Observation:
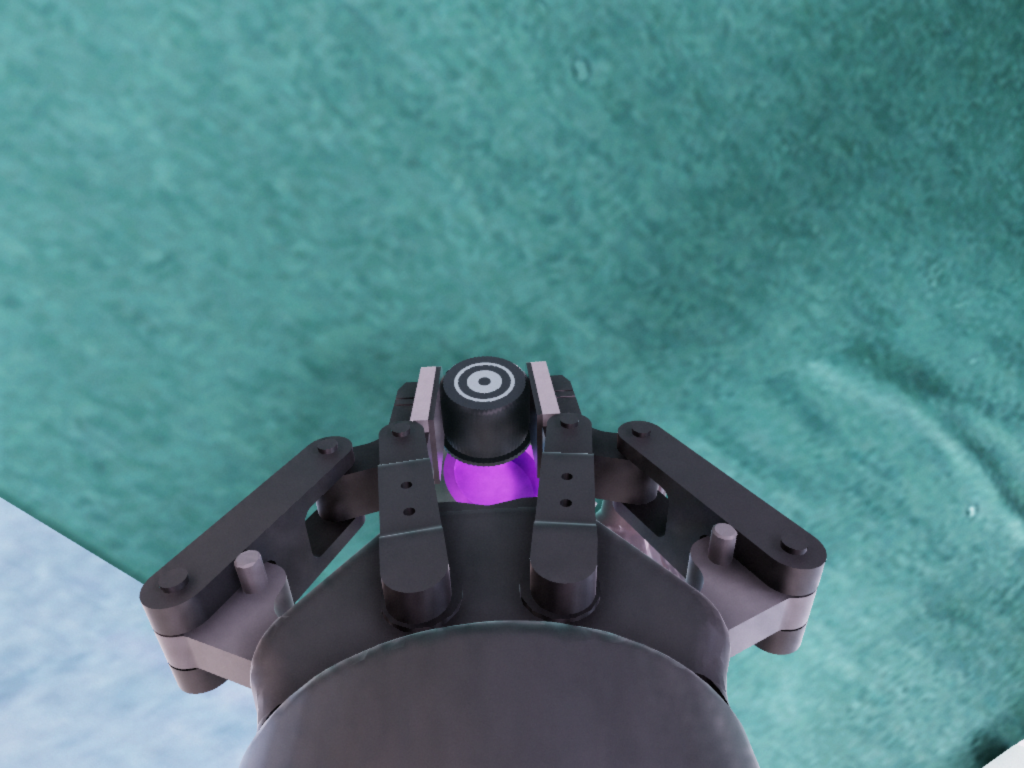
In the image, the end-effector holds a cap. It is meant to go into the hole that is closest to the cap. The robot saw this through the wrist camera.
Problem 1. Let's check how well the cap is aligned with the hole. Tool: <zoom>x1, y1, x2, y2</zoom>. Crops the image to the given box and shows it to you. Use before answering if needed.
<zoom>320, 340, 550, 570</zoom>
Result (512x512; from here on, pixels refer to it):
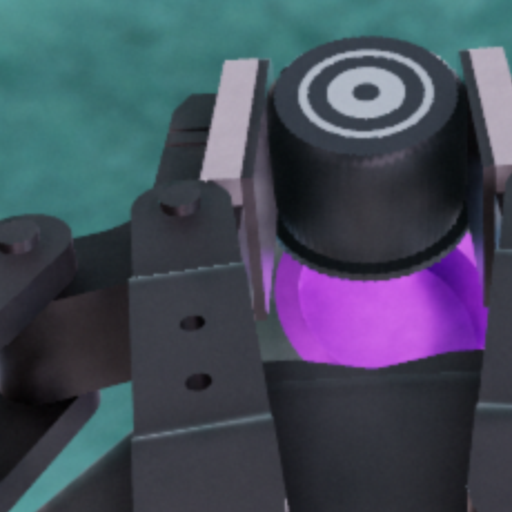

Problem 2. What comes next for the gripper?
Tilt the cap's back end 14 deg right and 2 deg closer to the camera, pivoting on its leading end. Shift the cap 8.8 mm right and 3.2 mm farther from the camera. Then slide it straight in.

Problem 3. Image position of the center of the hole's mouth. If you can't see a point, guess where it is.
(396, 298)

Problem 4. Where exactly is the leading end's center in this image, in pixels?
(370, 203)

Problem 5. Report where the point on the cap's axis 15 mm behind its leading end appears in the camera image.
(367, 129)

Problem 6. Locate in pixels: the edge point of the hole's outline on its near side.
(369, 378)

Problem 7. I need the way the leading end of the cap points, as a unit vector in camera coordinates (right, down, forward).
[0.00, 0.76, 0.65]

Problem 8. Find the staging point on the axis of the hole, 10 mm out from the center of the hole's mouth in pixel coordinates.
(409, 263)

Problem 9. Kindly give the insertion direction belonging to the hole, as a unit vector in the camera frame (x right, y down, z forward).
[-0.23, 0.67, 0.70]

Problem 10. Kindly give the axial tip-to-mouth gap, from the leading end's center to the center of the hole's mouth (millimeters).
24.7

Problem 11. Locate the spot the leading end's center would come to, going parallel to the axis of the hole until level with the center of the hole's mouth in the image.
(340, 295)
